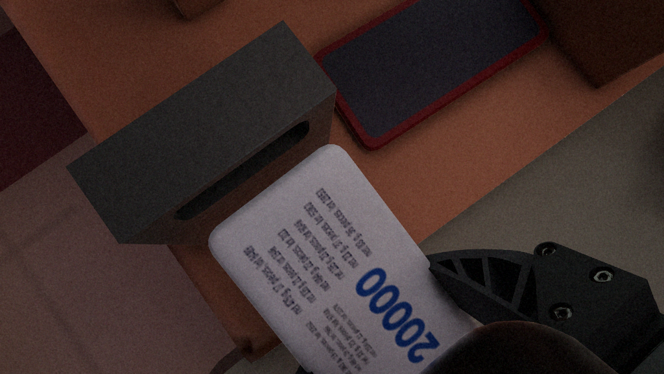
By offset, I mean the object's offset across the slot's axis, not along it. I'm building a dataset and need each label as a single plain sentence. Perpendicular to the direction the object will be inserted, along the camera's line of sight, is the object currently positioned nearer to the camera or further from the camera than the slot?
It is positioned nearer to the camera.

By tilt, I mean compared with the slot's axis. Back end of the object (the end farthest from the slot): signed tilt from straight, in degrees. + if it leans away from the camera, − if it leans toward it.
9°

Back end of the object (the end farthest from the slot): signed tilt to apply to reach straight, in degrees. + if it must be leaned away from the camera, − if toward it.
-9°

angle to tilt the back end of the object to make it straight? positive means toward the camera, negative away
+9°

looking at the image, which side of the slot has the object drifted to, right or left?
right

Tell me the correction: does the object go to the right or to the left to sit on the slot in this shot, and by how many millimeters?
To the left, 4 millimeters
